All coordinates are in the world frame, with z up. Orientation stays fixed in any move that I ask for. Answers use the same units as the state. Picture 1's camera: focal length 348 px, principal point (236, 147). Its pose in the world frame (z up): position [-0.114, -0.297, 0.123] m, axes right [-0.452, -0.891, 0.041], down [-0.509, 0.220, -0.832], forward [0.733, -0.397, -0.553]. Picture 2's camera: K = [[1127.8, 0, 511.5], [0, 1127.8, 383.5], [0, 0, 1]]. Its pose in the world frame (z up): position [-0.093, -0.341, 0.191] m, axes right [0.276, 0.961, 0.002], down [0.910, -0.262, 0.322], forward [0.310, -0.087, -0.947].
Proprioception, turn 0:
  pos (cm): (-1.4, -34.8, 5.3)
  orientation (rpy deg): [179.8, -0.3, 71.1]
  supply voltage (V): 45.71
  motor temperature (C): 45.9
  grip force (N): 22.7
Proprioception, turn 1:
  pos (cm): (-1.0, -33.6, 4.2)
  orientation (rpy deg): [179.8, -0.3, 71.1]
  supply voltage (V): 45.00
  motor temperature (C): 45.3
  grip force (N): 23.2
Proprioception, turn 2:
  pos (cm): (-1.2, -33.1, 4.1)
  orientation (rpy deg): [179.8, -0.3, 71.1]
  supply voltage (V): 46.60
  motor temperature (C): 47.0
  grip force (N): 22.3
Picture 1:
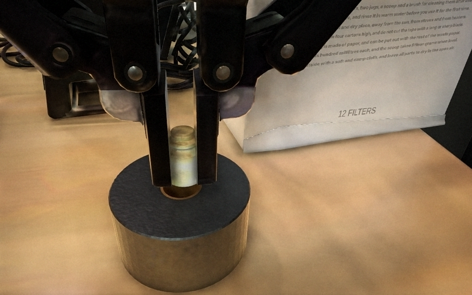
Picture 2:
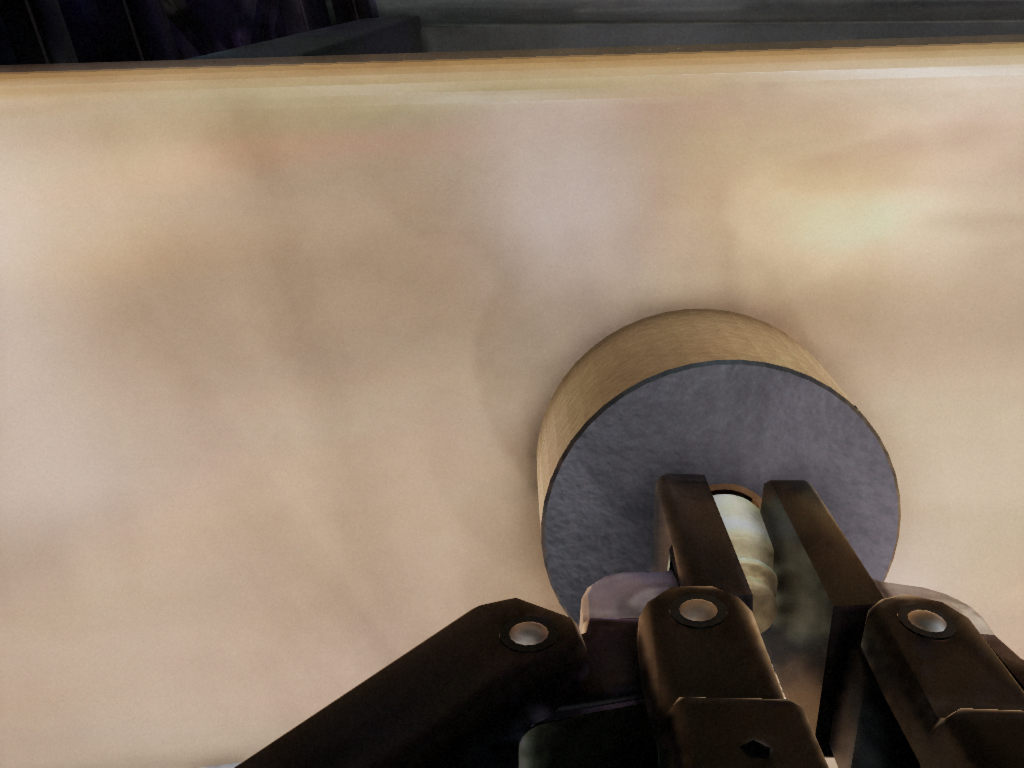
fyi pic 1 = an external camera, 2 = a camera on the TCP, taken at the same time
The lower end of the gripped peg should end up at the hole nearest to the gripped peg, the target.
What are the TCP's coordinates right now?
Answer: (-1.2, -33.1, 4.1)
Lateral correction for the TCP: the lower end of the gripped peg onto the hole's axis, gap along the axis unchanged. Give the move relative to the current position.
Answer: (0.4, 0.0, 0.0)
